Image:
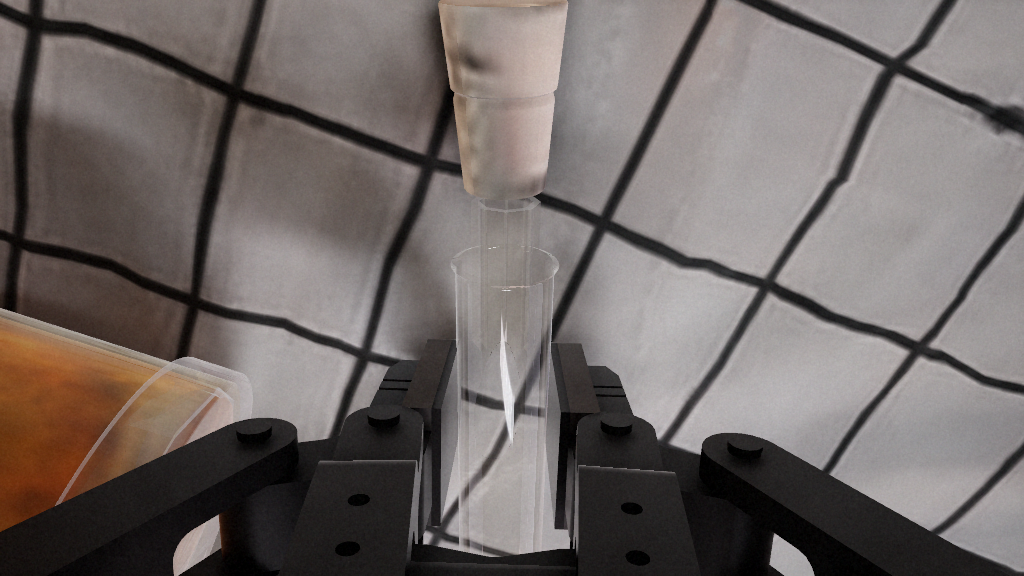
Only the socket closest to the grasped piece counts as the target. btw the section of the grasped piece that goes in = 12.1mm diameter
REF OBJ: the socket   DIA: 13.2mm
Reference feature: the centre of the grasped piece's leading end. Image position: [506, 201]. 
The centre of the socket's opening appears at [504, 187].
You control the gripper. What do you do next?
Move the grasped piece 1.6 mm towards the camera. Then guide it straight in.
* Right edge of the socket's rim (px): [541, 187]
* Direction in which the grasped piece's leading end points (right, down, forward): [0.02, -0.91, -0.42]
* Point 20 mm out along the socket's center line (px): [505, 286]
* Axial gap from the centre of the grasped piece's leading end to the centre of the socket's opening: 3.2 mm
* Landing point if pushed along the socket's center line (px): [505, 185]
